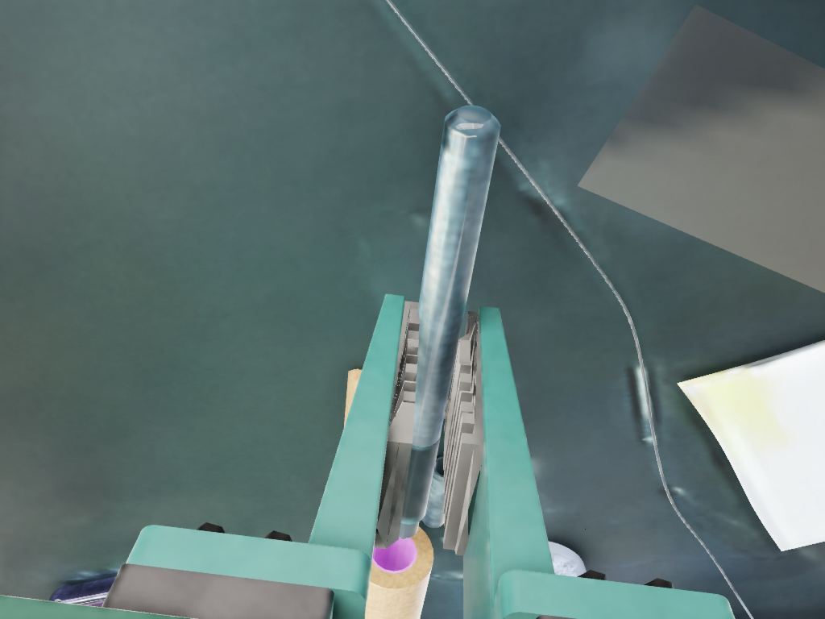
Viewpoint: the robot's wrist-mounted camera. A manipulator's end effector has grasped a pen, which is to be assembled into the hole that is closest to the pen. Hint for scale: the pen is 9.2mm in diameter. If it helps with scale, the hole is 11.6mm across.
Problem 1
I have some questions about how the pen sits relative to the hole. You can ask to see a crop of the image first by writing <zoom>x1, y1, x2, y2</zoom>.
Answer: <zoom>330, 449, 500, 619</zoom>
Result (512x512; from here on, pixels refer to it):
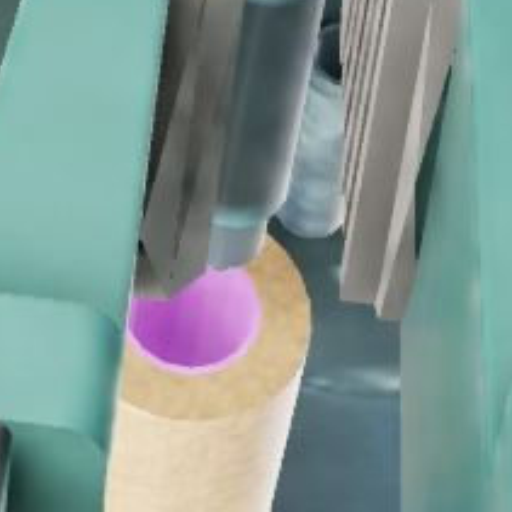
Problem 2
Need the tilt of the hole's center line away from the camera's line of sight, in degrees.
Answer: 32
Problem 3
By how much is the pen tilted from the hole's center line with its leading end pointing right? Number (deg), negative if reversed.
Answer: 0
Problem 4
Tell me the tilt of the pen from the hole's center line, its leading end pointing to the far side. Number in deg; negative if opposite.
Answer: 2
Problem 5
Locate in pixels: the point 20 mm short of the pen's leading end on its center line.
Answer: [241, 138]
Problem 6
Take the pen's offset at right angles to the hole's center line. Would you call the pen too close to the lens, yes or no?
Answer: No
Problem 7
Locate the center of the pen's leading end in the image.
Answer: [219, 267]
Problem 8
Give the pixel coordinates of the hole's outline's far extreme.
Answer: [199, 252]
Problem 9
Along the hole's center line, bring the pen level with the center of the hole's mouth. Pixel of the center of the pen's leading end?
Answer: [212, 306]
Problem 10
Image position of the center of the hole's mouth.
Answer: [189, 308]
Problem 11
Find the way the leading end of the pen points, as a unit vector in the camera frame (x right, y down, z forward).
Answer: [-0.10, 0.72, 0.68]
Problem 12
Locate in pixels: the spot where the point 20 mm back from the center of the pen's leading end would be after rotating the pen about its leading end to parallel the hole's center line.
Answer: [244, 132]
